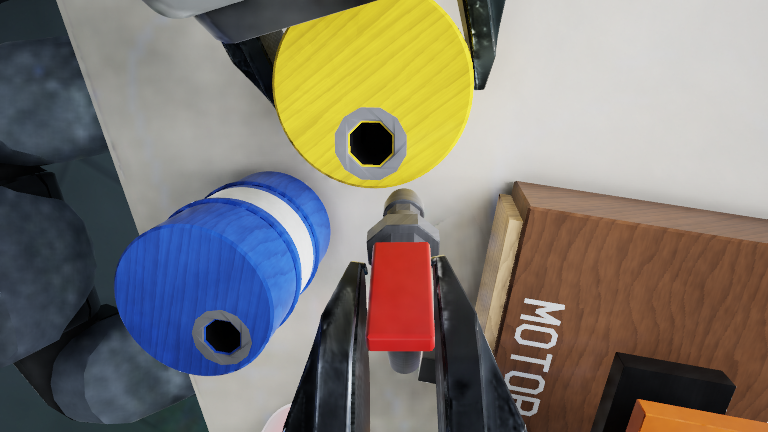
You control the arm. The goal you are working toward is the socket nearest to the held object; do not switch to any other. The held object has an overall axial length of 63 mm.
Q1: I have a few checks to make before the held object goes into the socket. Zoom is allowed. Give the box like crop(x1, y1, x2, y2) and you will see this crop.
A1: crop(240, 90, 510, 360)
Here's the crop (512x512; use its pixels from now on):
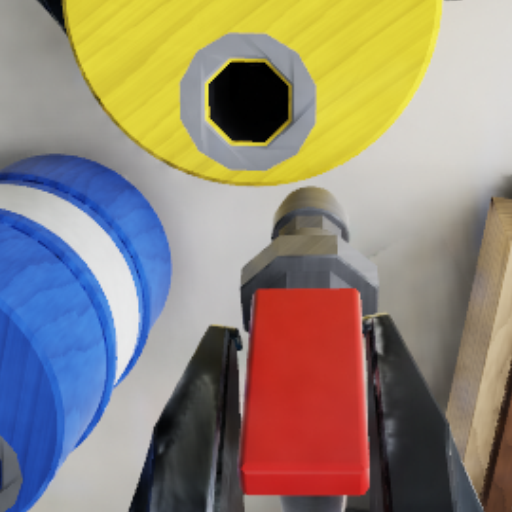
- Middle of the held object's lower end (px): x=310, y=210
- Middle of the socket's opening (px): x=247, y=103
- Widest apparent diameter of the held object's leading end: 65 px
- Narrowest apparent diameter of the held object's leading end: 53 px
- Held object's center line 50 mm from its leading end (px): x=307, y=457
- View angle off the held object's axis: 35°
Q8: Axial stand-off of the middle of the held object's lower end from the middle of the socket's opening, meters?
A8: Hard to tell when looking along the axis: about 0.0000 to 0.0100 m. A look from the side would settle it.
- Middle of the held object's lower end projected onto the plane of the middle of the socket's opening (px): x=313, y=203
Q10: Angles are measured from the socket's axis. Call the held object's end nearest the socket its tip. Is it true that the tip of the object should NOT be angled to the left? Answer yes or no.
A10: yes
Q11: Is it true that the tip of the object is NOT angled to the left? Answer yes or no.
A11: no
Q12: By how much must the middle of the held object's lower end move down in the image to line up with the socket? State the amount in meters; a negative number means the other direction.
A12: -0.0162
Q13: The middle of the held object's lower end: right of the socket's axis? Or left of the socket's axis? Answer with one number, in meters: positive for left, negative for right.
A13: -0.0107
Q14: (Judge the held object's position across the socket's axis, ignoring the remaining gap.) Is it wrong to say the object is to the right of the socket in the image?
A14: No
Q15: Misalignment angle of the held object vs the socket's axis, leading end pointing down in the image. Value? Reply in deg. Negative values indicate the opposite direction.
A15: -20
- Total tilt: 20°
